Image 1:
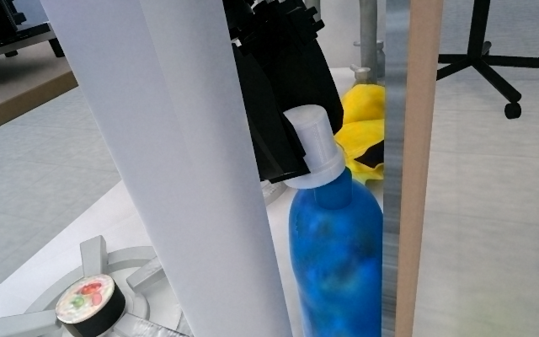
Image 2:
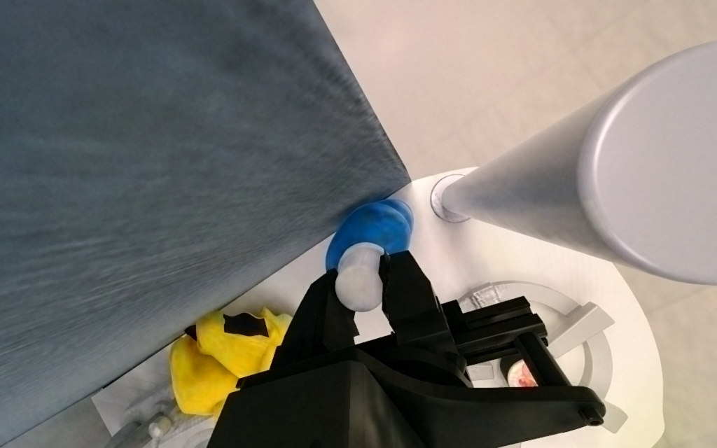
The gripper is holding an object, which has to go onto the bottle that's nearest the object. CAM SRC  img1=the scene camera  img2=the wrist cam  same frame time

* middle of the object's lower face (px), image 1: x=313, y=170
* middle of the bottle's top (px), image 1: x=331, y=173
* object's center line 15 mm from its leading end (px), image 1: x=303, y=136
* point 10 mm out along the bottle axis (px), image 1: x=329, y=152
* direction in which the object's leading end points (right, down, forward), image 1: [0.29, 0.83, 0.48]
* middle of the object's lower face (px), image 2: x=366, y=268
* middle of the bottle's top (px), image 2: x=355, y=259
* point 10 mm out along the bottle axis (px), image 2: x=350, y=263
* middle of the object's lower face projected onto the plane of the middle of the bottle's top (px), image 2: x=367, y=266
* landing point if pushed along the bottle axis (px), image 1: x=314, y=177
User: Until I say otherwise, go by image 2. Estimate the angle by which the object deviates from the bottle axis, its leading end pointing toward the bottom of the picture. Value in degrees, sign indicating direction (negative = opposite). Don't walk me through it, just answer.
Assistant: -7
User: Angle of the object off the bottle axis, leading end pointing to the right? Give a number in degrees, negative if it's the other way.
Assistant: -5
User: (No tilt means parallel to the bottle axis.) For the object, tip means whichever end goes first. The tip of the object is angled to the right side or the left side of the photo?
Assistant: It is angled to the left side.
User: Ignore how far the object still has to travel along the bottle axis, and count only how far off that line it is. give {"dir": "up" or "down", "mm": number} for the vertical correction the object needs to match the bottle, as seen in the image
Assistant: {"dir": "up", "mm": 3.3}
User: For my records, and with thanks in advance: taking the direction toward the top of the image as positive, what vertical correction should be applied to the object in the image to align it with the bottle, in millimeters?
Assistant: +3.3 mm
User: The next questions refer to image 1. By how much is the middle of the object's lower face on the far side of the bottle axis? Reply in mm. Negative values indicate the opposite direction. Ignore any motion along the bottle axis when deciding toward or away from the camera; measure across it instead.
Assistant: -1.2
